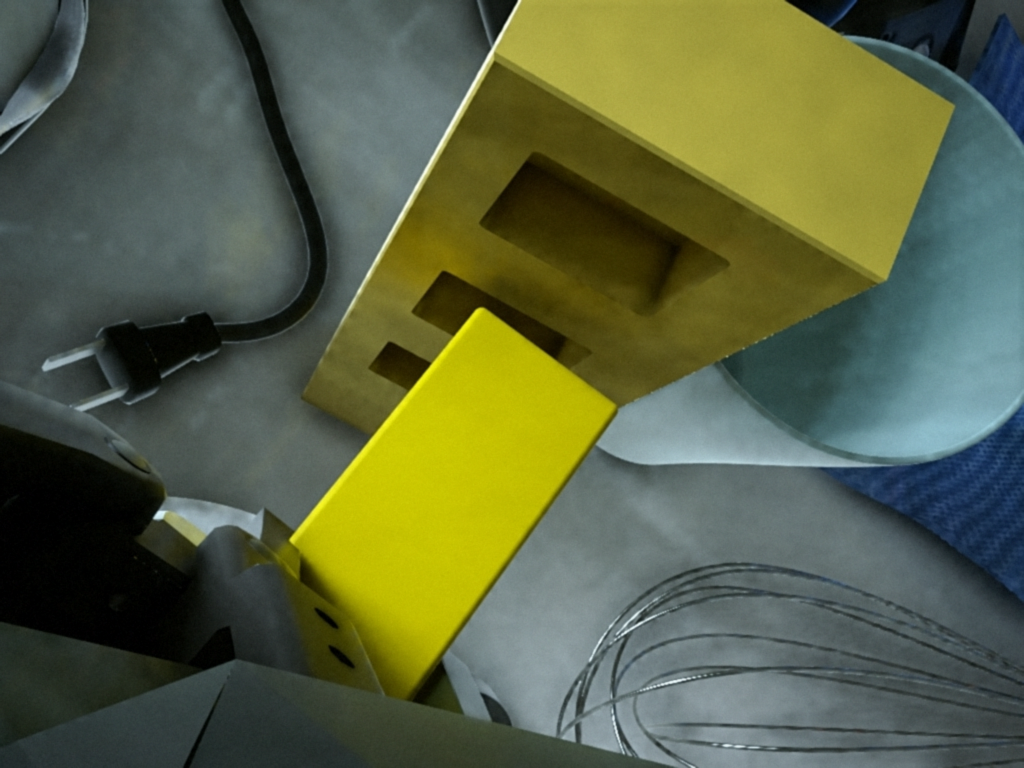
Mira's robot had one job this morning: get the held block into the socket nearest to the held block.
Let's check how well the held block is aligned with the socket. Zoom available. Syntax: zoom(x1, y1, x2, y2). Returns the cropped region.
zoom(380, 158, 990, 768)
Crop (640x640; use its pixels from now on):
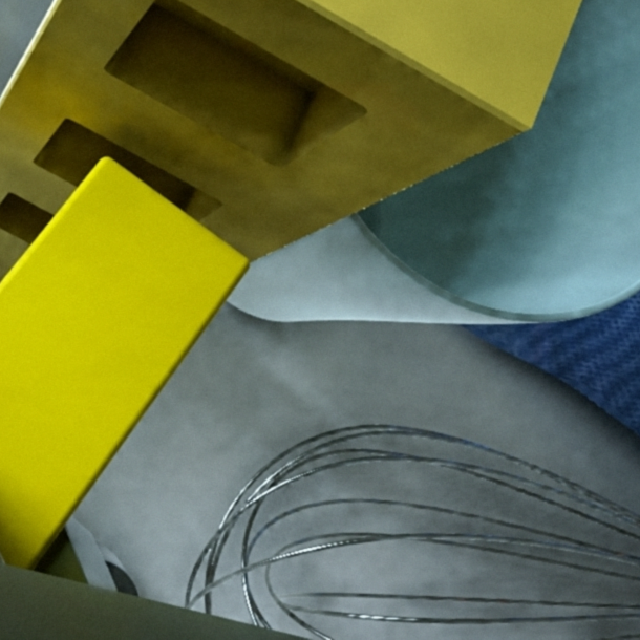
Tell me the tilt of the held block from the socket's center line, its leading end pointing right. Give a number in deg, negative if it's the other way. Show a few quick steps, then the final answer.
Leading end at [160, 237]
30 mm back along its center line: [45, 388]
If it were straight, that would be at [77, 412]
The difference has a component of 39.2 px left
At about 6.8 px/mm, that's 39.2 / 6.8 = 5.8 mm
Its rear end leans asin(5.8 / 30) = 11° that way, so its leading end points right
=> 11
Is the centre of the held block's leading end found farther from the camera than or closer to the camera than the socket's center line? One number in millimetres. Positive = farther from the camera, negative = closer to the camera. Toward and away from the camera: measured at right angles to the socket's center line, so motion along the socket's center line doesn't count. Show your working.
Leading end at [160, 237], socket at [123, 181]
Gap along the axis ≈ 9.5 mm
Pushed straight in, it lands at [185, 185]
Its miss has a component of 23.9 px closer to the camera
Scale that way ≈ 2.0 px/mm
Offset = 23.9 / 2.0 = 12.0 mm
=> -12.0
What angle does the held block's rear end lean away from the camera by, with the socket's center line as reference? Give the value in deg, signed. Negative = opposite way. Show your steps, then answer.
If it were straight, the held block would be seen about 73° from end-on
It's seen about 67° from end-on
Its rear end leans 73 - 67 = 6° closer to the camera, so its leading end points farther from the camera
=> -6
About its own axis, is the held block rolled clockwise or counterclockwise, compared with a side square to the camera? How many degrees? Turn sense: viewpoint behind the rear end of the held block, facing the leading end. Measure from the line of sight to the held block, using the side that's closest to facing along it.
counterclockwise, 2°
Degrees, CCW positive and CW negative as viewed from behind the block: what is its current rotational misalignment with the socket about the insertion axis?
8°
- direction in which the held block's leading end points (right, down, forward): [0.57, -0.73, 0.38]
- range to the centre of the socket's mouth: 21.3 cm
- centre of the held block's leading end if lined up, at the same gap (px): [98, 231]
